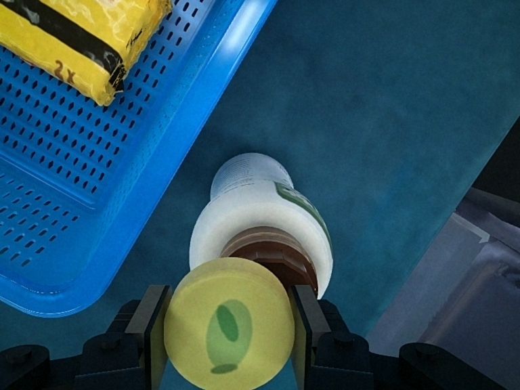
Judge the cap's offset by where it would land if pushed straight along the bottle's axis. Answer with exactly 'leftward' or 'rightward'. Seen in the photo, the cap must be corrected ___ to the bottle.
rightward
